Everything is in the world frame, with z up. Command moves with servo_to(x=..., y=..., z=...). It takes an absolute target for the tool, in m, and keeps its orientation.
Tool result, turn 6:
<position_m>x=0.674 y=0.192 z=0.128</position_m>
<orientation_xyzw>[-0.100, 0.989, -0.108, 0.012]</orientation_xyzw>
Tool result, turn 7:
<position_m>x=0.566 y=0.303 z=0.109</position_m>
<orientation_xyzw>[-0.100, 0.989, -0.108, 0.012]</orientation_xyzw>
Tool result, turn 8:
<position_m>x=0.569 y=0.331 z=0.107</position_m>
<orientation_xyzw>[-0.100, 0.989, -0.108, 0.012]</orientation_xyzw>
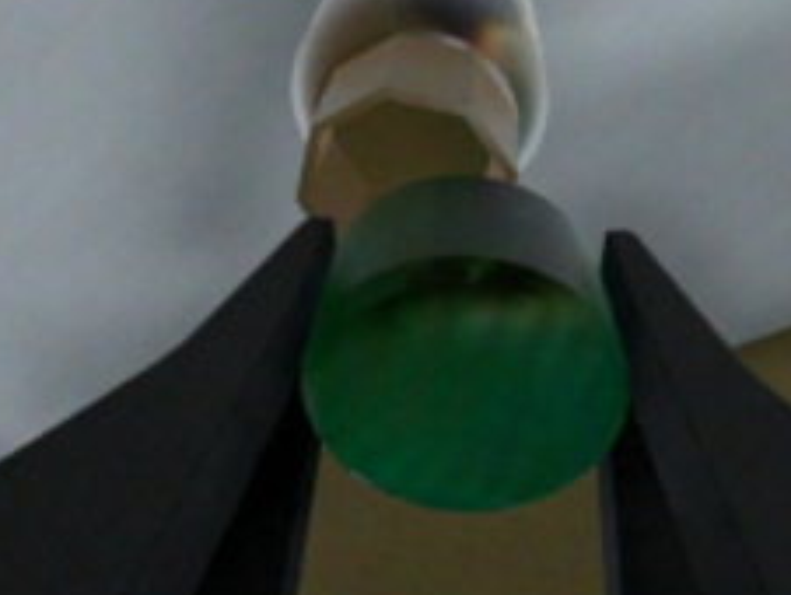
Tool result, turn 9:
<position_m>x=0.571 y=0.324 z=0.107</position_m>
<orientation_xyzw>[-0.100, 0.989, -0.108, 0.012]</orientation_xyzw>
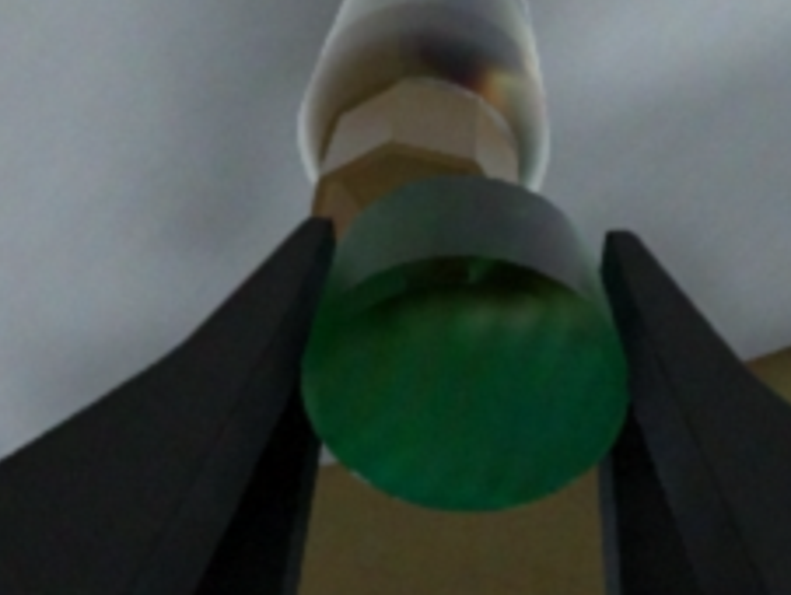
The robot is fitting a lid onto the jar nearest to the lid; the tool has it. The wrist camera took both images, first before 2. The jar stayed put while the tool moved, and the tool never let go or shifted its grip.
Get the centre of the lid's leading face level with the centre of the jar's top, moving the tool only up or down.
servo_to(x=0.571, y=0.324, z=0.100)
